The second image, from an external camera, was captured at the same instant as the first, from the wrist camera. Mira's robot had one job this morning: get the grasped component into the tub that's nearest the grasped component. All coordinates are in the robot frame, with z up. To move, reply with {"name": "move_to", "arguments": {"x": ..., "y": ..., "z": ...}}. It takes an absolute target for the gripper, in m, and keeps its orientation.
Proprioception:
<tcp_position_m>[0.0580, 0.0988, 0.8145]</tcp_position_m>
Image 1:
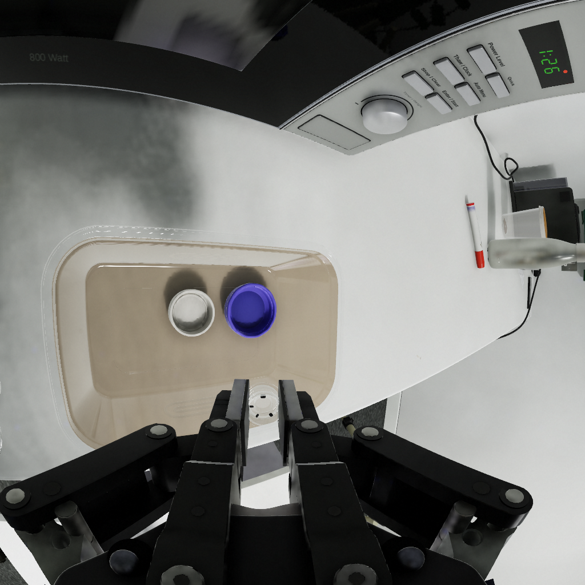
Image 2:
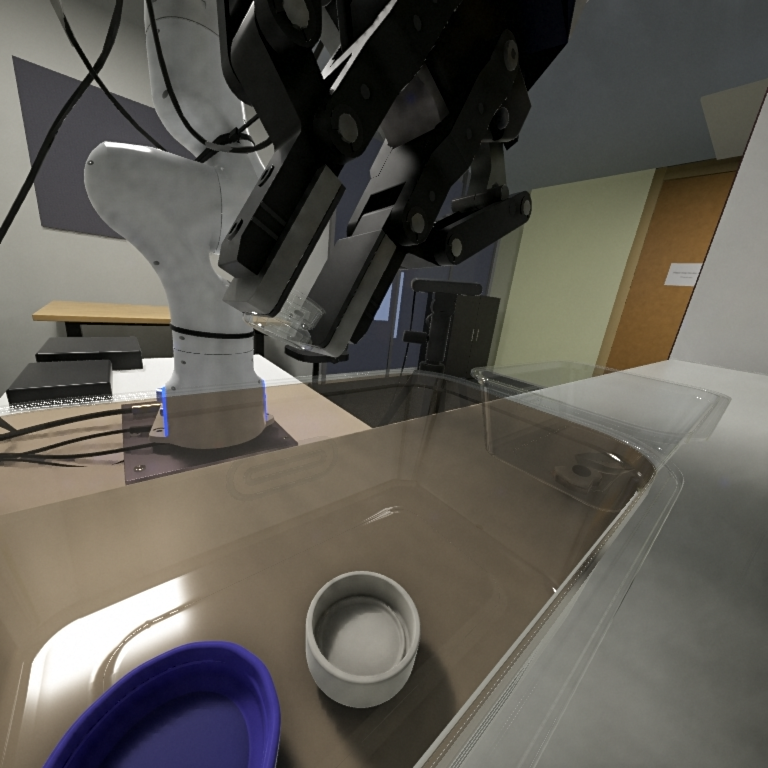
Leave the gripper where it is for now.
{"name": "move_to", "arguments": {"x": 0.0580, "y": 0.0988, "z": 0.8145}}
